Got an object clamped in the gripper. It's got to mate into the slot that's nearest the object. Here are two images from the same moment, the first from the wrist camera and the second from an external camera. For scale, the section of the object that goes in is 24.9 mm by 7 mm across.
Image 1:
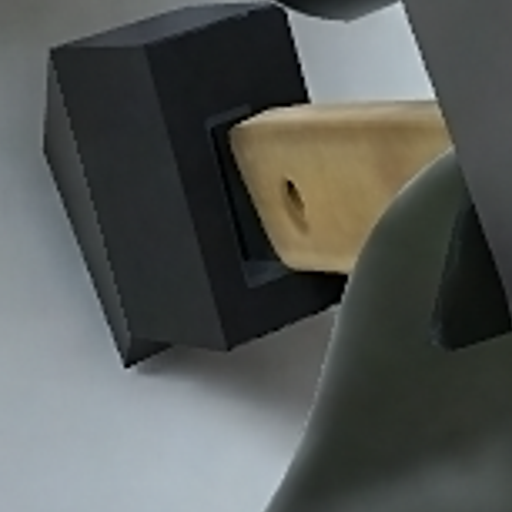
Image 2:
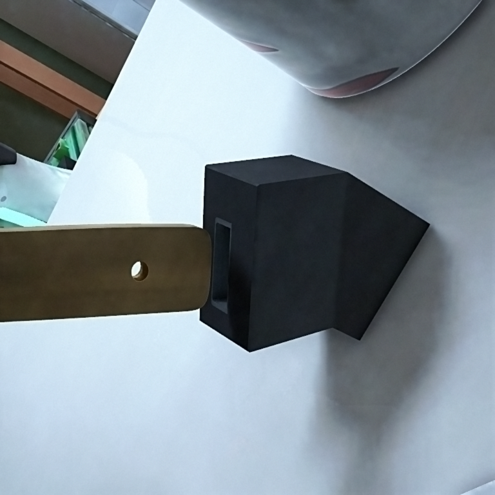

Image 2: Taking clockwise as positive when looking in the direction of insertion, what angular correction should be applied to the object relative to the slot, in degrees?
7°
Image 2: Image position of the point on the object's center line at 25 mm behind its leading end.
[125, 269]
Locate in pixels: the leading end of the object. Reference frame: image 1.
[268, 191]
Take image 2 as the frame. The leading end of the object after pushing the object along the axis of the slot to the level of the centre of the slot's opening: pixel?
[222, 263]
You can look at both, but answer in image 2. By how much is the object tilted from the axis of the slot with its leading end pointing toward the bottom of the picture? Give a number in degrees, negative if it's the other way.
9
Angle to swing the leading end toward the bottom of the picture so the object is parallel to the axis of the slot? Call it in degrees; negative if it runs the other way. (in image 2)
-9
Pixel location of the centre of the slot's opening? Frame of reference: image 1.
[248, 196]
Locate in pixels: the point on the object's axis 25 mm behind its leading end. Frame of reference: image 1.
[320, 191]
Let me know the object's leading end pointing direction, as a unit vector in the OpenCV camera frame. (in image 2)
[0.88, -0.02, 0.48]
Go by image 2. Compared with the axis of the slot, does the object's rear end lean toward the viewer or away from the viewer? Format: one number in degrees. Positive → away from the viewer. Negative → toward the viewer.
7
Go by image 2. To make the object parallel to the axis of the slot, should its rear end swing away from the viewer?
No
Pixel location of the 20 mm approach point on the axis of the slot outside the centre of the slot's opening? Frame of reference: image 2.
[164, 277]
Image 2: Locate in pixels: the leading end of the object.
[206, 266]
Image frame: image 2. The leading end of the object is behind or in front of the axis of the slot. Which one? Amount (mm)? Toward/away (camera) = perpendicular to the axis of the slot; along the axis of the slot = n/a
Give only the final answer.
1.0 mm in front
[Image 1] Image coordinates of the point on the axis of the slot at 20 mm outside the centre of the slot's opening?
[311, 200]
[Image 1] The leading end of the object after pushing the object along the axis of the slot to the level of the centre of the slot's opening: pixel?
[250, 189]
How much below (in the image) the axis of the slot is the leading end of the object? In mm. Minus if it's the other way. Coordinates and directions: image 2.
-0.5
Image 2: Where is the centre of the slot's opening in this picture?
[221, 265]
